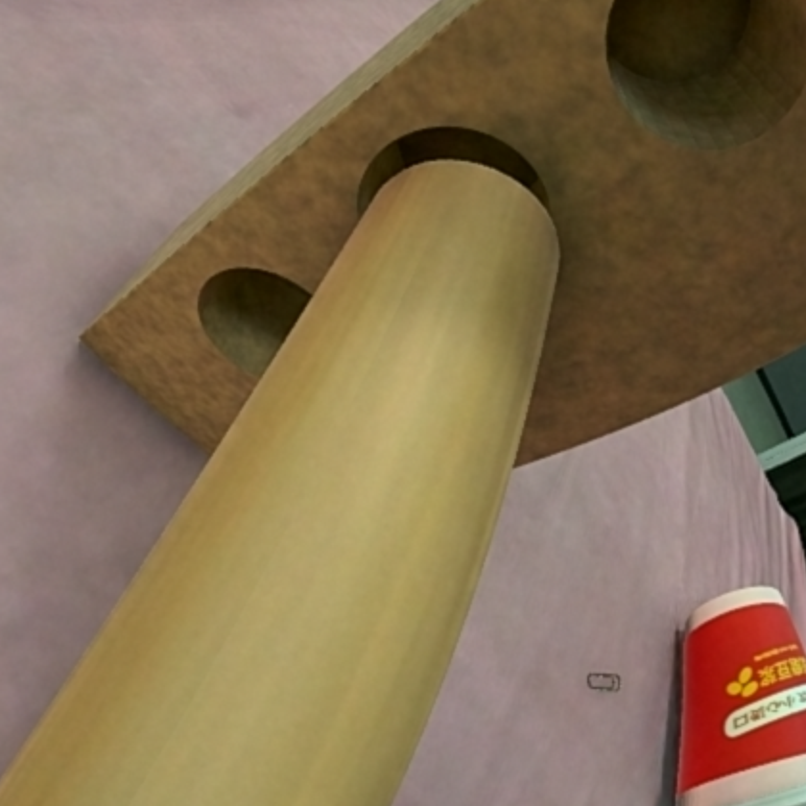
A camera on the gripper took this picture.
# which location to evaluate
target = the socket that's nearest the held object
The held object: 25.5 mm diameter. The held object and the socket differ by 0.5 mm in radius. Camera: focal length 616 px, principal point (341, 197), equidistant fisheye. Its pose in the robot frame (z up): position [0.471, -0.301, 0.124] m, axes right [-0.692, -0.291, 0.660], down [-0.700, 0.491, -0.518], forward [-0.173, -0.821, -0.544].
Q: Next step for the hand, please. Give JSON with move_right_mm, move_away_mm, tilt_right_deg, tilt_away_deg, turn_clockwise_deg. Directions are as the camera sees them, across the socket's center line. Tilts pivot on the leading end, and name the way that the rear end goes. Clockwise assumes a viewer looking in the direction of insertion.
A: {"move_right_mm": -2.2, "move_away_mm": -0.6, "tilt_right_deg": 5, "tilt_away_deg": -6, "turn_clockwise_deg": 0}

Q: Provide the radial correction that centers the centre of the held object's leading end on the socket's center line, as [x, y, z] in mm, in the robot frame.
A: [2.1, 0.0, -0.8]

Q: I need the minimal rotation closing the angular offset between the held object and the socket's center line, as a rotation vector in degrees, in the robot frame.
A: [8, 0, 0]

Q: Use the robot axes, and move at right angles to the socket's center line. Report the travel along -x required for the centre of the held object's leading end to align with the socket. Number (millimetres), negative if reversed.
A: -2.1

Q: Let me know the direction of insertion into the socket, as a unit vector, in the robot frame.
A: [0.00, -1.00, 0.00]
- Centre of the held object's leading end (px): (463, 240)
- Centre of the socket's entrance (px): (452, 217)
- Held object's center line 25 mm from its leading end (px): (402, 390)
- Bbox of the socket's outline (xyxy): [356, 126, 550, 295]
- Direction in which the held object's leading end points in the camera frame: [0.38, -0.56, 0.74]
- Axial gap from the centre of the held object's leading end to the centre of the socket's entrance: 3.7 mm
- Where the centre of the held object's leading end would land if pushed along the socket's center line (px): (466, 225)
